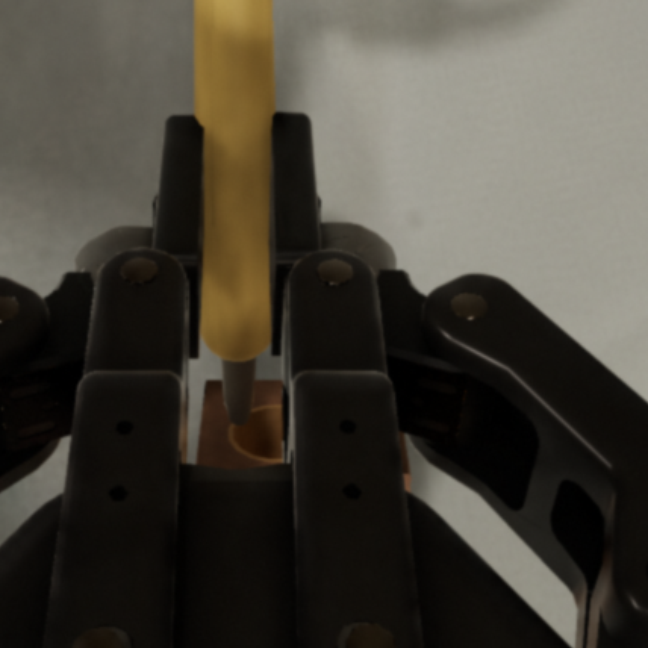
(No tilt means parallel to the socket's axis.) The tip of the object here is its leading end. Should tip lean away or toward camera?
toward

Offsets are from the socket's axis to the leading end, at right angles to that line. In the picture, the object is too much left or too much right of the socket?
Too much left

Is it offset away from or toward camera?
Away
